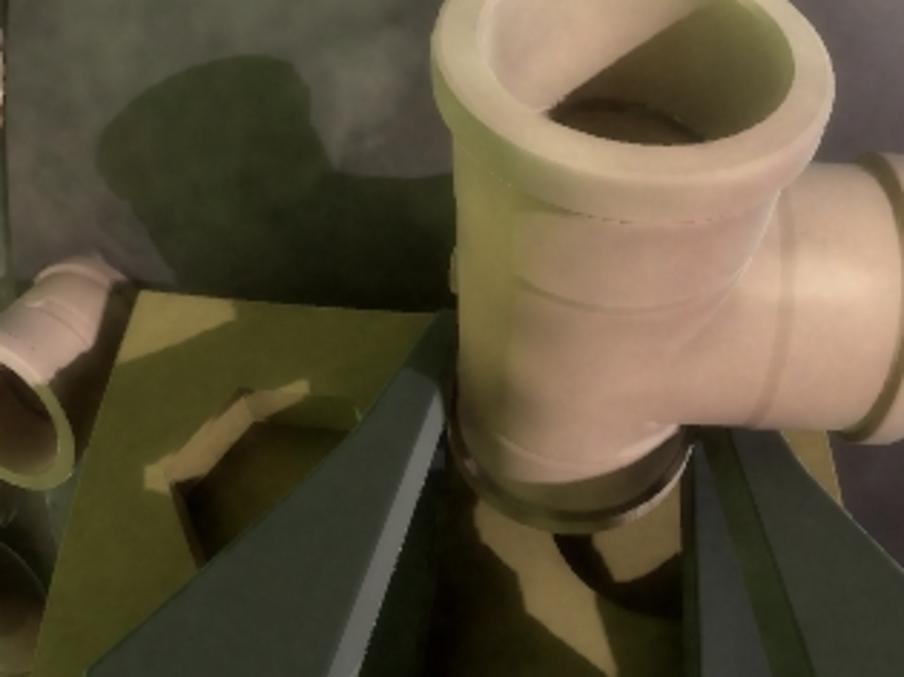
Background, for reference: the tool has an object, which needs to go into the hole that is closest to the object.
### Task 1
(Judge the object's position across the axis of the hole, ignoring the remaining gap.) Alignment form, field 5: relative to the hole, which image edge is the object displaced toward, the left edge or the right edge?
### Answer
Left edge

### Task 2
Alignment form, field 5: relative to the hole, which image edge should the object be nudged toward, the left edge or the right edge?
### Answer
Right edge
